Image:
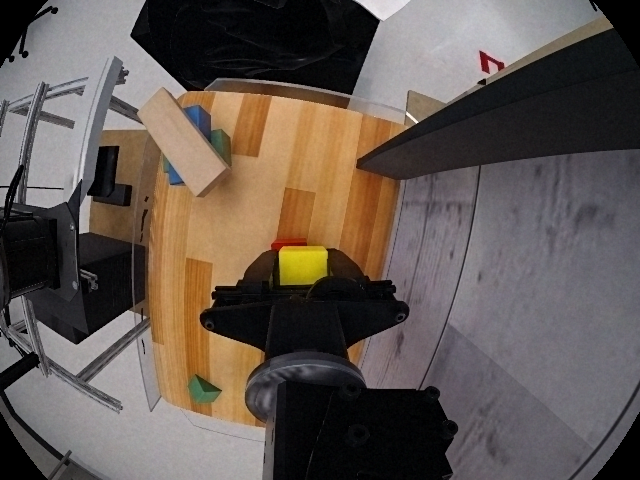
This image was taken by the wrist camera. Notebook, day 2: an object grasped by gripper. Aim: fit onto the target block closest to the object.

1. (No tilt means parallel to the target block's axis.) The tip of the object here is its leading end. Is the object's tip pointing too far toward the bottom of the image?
Yes
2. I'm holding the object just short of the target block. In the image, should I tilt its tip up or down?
Up
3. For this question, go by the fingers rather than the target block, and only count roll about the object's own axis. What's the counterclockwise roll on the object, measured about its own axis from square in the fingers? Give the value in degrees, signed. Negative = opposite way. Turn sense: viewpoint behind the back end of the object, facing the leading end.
-2
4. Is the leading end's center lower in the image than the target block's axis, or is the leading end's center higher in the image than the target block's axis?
higher
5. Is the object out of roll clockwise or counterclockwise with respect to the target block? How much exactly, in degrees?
clockwise, 2 deg
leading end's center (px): (302, 266)
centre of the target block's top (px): (289, 260)
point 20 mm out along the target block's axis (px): (288, 266)
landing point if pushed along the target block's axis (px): (302, 258)
